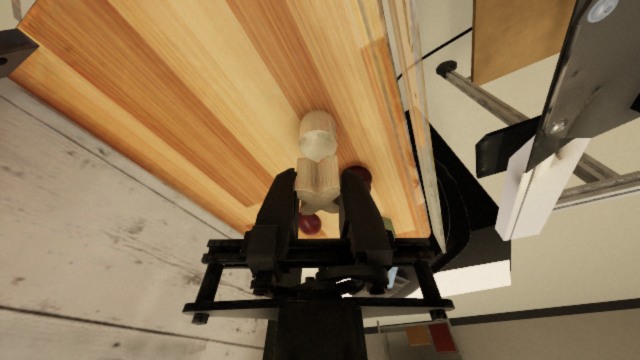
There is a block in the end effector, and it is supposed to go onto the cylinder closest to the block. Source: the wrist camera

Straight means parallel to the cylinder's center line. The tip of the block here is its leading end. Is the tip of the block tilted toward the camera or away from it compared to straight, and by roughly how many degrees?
Toward the camera, 4.2°

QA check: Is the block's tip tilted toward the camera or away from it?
The tip is tilted 4.2° toward the camera.

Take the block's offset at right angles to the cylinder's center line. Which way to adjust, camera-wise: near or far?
Far.

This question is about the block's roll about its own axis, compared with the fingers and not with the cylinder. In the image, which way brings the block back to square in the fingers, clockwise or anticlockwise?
clockwise
